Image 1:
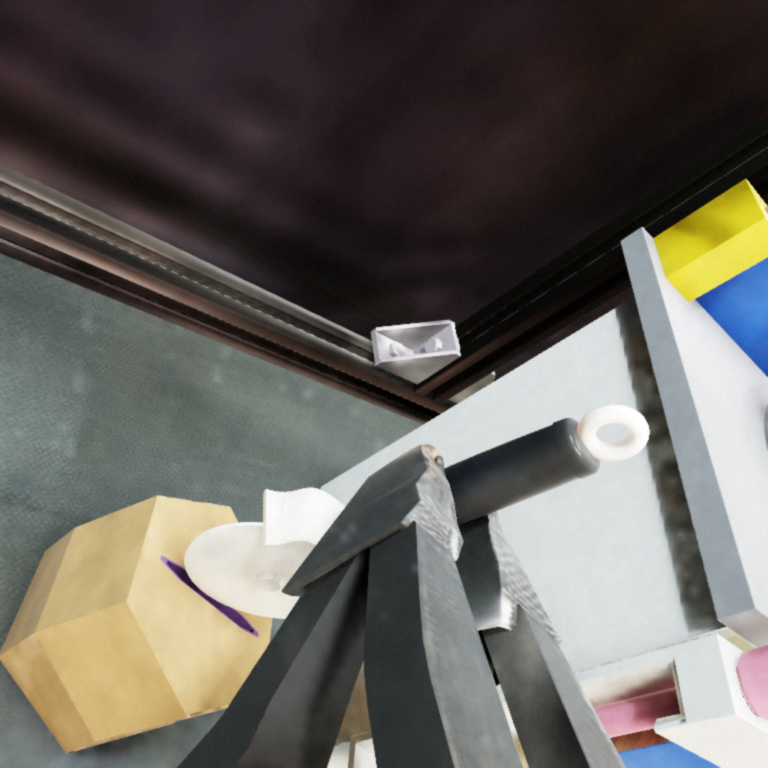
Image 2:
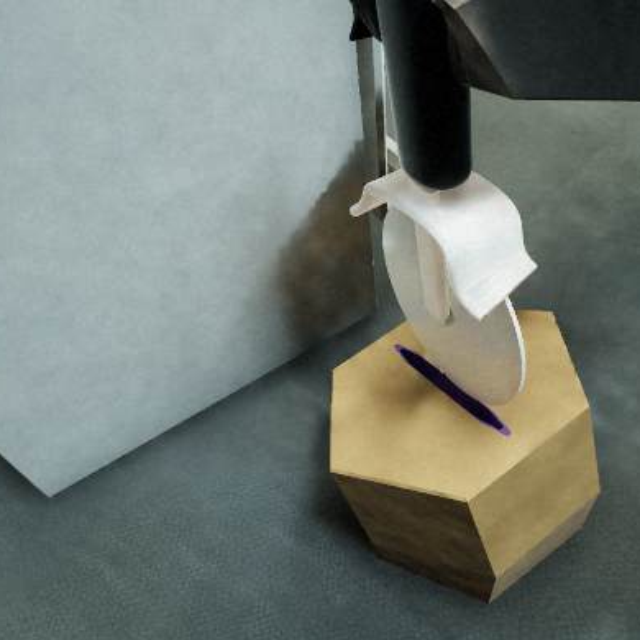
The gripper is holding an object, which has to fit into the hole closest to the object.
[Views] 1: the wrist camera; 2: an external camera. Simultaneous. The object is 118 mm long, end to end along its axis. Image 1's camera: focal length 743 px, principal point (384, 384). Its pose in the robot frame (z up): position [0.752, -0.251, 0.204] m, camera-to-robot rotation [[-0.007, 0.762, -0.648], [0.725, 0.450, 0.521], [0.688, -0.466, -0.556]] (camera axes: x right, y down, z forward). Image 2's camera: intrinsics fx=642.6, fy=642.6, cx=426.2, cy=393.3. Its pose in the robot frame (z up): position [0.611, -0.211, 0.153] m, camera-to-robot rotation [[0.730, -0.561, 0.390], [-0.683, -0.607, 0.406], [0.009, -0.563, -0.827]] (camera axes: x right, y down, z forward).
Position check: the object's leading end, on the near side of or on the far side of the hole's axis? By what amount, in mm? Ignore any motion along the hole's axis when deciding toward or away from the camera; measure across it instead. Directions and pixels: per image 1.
near side, 2 mm
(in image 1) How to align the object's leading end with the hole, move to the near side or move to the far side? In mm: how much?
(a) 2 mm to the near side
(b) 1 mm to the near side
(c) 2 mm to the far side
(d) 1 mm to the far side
c
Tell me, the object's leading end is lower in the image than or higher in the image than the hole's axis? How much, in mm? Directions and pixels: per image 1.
0 mm
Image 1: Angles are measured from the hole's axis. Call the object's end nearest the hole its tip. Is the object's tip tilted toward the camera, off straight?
No.
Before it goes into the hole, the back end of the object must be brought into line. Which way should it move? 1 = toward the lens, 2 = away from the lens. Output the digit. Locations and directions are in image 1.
2
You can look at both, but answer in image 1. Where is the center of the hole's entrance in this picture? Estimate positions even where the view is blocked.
(212, 598)
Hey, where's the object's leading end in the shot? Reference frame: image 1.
(212, 596)
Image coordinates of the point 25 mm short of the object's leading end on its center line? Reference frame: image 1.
(282, 569)
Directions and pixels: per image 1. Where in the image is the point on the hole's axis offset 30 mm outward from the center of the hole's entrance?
(310, 567)
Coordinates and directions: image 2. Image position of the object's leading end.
(454, 381)
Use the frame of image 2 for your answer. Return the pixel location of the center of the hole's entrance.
(446, 385)
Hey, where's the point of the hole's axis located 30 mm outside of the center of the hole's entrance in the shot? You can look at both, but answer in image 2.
(408, 272)
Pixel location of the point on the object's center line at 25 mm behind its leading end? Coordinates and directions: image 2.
(446, 291)
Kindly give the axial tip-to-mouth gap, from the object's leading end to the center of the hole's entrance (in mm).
2 mm
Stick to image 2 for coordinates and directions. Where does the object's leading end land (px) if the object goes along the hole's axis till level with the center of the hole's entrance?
(456, 386)
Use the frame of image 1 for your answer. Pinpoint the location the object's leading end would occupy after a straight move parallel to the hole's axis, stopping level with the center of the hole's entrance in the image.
(207, 598)
